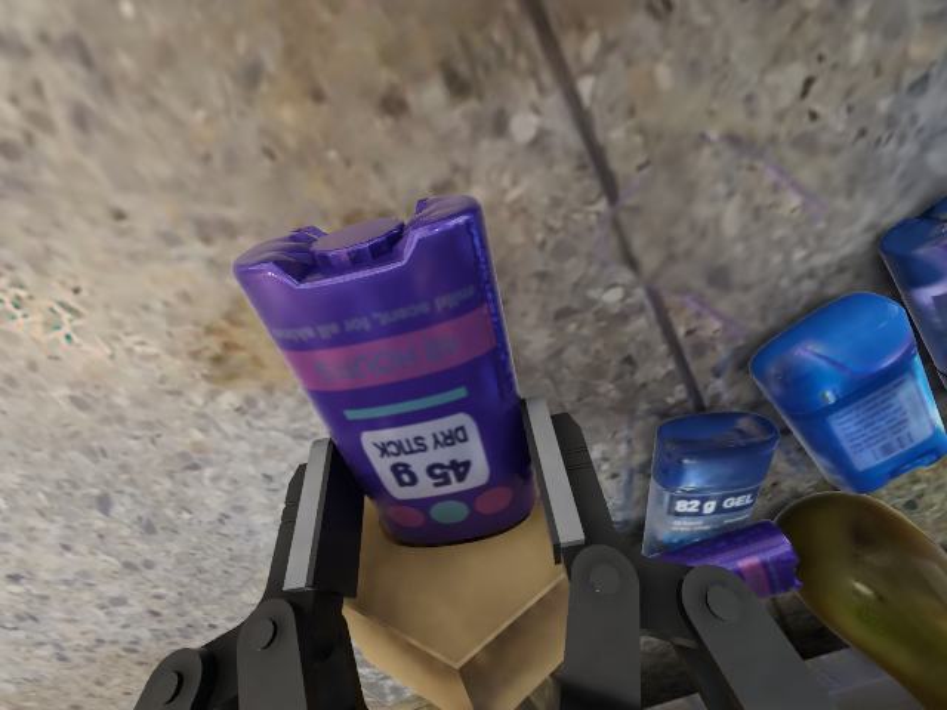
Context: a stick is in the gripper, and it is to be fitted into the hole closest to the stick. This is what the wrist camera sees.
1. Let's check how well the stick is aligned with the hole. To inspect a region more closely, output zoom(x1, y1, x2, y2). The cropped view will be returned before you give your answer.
zoom(220, 170, 740, 690)
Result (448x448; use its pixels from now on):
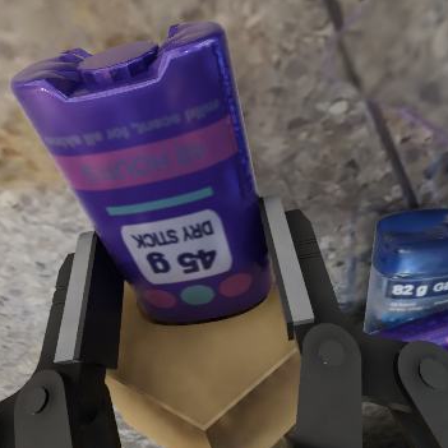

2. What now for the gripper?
Swing the stick's tail end 4° to the right and 5° further from the camera, pivoting on its leading end. Move the stick 2.0 mm to the left and 1.6 mm further from the camera. Then push it straight in.

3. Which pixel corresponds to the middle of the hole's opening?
[202, 289]

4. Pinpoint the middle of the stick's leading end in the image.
[206, 284]

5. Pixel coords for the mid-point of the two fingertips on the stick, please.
[185, 235]

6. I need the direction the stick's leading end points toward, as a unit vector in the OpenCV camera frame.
[0.21, 0.80, 0.56]

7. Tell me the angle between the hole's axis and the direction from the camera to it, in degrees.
40°

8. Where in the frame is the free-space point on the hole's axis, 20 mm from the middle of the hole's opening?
[192, 253]

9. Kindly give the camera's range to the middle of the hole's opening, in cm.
13.8 cm

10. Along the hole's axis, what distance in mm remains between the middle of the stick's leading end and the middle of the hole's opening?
4.0 mm

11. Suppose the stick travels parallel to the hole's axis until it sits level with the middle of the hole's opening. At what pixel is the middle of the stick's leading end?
[208, 290]

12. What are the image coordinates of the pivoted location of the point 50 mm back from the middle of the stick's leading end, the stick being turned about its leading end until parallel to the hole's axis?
[177, 176]

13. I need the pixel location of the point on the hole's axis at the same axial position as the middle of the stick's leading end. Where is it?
[200, 282]

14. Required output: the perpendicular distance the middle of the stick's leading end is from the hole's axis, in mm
2.6 mm
